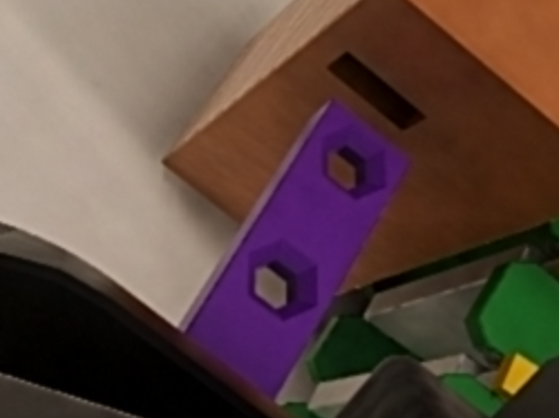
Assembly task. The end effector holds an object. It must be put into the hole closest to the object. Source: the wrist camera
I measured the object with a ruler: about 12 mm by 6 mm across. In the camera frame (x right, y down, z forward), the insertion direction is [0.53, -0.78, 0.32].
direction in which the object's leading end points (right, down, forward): [0.47, -0.75, 0.47]

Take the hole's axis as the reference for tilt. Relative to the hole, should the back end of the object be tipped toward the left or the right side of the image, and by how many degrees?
Toward the left side, 2 degrees

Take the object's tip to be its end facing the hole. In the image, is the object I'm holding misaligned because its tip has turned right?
No

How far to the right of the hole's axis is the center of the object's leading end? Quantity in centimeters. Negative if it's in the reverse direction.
0.17

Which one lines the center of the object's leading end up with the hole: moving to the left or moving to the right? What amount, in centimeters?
0.17 cm left
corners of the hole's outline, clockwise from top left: (325, 67), (347, 50), (427, 117), (402, 131)

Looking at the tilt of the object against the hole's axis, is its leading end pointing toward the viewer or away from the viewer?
away

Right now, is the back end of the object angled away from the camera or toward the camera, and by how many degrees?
Toward the camera, 10 degrees

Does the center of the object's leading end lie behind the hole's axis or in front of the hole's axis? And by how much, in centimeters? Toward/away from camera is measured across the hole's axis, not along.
0.19 cm in front

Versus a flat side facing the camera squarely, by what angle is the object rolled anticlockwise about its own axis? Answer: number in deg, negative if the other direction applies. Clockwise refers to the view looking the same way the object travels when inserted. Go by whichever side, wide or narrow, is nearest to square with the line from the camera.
-12
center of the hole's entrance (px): (375, 92)
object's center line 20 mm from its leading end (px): (285, 263)

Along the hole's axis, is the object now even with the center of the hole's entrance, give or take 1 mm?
no
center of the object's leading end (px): (361, 138)
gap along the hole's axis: 0.72 cm
